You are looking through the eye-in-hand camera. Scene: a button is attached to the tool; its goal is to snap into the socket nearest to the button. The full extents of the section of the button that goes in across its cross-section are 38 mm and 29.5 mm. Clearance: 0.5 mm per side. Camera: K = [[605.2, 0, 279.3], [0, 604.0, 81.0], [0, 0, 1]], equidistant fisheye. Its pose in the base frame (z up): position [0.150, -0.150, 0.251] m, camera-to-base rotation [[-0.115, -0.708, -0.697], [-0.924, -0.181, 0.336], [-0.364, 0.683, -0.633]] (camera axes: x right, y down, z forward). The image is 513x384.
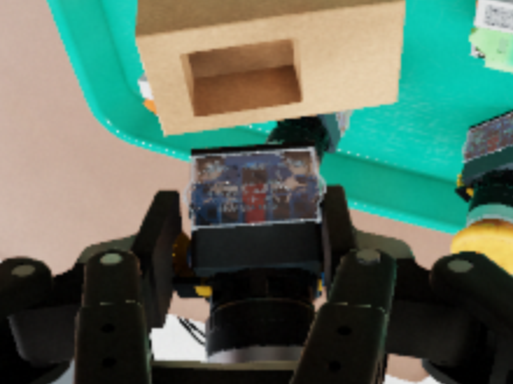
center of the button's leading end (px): [256, 171]
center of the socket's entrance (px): [244, 79]
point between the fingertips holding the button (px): [251, 217]
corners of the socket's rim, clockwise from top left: [178, 53], [299, 37], [303, 102], [194, 117]
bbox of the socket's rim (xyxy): [178, 37, 303, 117]
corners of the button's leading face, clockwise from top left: [190, 148], [314, 139], [313, 190], [205, 197]
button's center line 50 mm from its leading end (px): [263, 334]
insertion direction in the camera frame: [-0.13, -0.69, 0.72]
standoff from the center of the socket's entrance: 38.1 mm
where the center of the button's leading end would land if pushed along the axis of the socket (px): [244, 82]
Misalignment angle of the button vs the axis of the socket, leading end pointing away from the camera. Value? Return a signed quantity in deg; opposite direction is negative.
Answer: -6
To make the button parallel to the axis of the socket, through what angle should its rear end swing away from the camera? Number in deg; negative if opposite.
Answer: -6
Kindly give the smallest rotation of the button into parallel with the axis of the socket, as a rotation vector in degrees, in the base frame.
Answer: [5, 5, 3]
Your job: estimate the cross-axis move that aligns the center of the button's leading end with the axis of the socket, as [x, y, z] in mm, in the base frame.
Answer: [1.5, -0.1, -0.1]
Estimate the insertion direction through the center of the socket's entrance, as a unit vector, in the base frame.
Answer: [0.00, 0.49, -0.87]
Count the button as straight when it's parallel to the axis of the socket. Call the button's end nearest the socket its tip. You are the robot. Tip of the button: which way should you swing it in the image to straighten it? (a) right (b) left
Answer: b
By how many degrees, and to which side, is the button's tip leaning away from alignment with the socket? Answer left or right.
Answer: 4 degrees, right
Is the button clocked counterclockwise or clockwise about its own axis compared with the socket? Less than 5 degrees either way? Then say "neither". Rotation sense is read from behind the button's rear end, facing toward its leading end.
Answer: neither
